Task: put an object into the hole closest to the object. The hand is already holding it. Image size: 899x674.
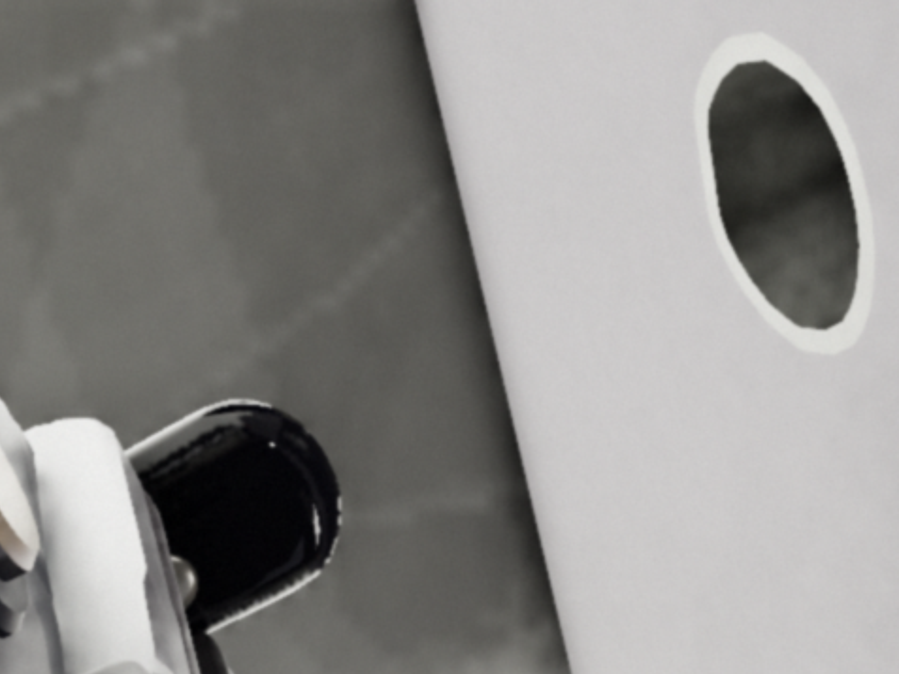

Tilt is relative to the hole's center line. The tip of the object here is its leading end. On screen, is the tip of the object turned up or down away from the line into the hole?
up

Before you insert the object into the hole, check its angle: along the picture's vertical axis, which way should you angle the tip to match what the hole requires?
Down

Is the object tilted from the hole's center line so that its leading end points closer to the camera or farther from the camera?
Closer

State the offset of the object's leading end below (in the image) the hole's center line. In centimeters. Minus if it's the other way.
0.2

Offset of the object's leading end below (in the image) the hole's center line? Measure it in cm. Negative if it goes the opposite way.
0.2

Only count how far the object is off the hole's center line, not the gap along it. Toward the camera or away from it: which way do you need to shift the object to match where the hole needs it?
Toward

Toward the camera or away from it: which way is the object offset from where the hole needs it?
Away
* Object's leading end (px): (327, 460)
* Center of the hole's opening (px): (781, 199)
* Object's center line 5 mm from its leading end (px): (251, 500)
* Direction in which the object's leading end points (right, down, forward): [0.89, -0.46, 0.00]
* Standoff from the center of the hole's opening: 3.2 cm
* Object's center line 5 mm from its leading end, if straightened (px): (251, 497)
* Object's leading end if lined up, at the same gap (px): (319, 419)
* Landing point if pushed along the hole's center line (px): (779, 243)
